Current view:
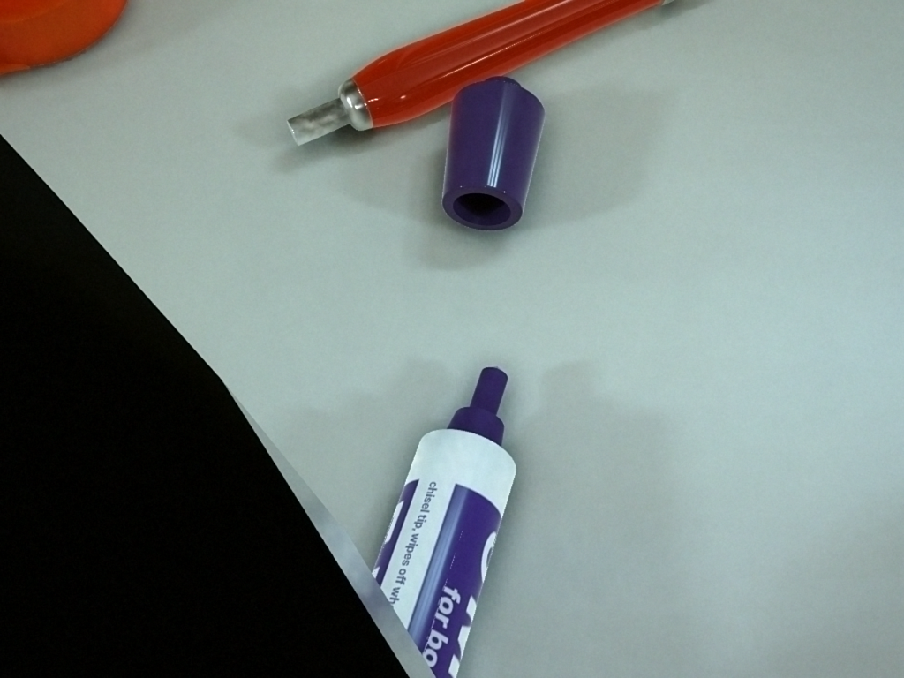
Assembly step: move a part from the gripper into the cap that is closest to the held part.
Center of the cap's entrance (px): (481, 209)
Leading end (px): (497, 366)
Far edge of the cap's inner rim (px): (479, 225)
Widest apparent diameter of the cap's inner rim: 59 px
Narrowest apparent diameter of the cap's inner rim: 32 px
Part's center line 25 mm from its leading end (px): (458, 486)
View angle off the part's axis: 57°
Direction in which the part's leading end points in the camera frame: [0.29, -0.78, 0.56]
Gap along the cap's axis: 0.0314 m
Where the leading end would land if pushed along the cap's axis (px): (519, 218)

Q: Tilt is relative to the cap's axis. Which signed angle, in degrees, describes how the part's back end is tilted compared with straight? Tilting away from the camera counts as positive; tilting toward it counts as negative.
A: -9°

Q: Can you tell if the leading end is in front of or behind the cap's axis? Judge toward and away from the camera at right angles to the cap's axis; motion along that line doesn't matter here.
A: Behind
